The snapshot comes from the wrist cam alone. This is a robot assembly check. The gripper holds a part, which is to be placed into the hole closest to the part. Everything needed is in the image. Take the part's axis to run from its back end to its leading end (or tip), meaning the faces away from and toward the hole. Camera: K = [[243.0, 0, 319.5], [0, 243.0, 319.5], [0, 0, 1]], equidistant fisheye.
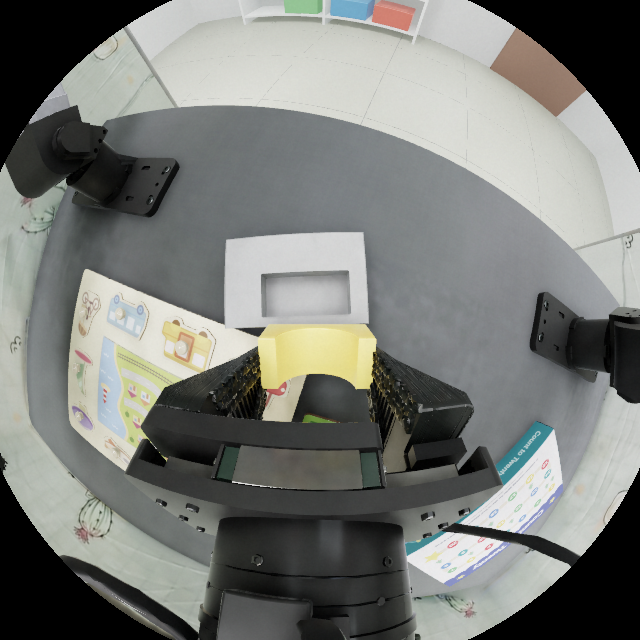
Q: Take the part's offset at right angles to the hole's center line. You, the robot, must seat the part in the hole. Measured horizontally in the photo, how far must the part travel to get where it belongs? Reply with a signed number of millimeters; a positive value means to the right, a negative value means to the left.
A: -8 mm
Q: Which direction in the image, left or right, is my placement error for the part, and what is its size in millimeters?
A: Right, 8 mm
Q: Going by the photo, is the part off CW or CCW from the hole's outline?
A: It's off 2.1° CW.
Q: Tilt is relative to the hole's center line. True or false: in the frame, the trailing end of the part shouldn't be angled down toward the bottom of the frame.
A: True
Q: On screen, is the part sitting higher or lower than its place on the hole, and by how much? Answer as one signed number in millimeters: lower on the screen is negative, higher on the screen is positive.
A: -34 mm
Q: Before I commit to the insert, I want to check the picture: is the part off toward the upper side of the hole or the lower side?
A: It's off toward the lower side in the picture.
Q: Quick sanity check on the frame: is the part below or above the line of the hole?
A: Below
